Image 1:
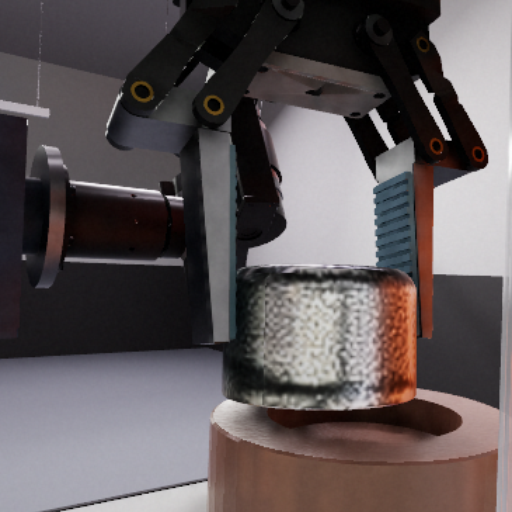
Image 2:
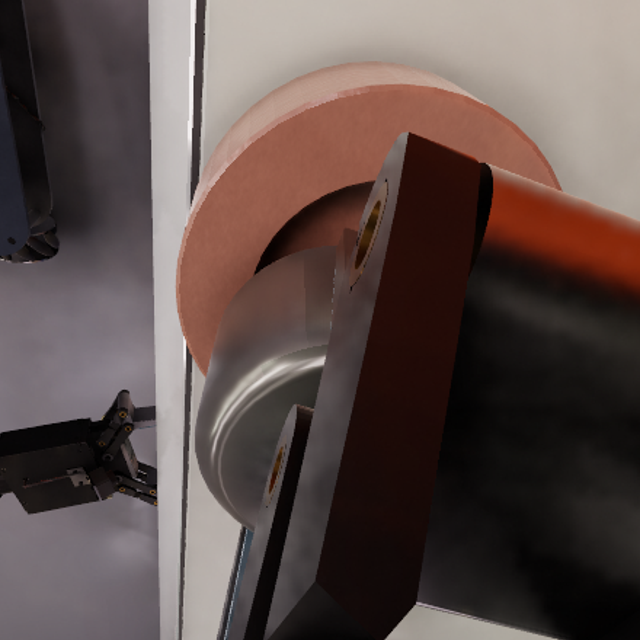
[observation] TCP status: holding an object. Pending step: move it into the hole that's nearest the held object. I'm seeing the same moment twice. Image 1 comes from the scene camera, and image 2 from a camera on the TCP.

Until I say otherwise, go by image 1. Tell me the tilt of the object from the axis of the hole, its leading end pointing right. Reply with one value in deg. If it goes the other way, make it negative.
1

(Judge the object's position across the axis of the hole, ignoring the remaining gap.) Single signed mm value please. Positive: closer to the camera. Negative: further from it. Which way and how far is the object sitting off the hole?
1.6

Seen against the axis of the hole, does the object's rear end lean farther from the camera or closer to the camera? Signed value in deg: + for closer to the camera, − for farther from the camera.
-3

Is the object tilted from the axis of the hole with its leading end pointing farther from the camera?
no
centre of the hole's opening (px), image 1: [364, 412]
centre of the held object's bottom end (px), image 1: [319, 392]
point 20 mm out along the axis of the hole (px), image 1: [366, 352]
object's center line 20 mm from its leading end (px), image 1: [320, 332]
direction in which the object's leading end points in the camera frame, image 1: [-0.01, 1.00, -0.07]
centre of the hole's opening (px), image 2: [374, 309]
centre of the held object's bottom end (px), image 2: [337, 361]
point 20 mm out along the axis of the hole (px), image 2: [388, 353]
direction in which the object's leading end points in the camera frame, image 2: [-0.02, -0.63, 0.78]
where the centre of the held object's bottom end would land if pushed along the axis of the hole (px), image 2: [334, 347]
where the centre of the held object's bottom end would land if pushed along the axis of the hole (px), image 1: [318, 411]
